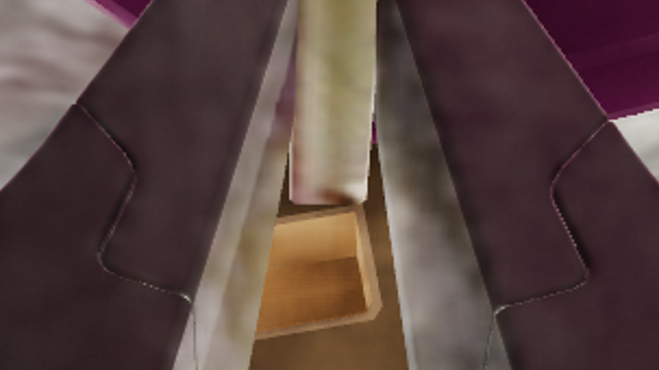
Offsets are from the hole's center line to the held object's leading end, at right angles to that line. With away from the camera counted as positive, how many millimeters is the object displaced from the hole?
5.6 mm
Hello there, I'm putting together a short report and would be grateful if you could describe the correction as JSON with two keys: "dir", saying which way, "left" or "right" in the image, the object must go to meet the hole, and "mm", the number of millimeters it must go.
{"dir": "left", "mm": 3.4}
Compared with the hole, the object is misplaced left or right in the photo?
Right
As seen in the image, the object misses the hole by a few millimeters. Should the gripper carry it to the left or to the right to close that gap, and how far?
To the left, 3.4 mm
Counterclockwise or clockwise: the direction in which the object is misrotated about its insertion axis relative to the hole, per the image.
clockwise
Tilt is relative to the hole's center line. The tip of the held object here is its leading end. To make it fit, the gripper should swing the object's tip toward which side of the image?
Right
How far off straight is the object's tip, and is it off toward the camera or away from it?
4°, toward the camera
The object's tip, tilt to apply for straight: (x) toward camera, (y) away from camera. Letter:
y
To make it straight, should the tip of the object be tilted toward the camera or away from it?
The tip should be tilted 4° away from the camera.
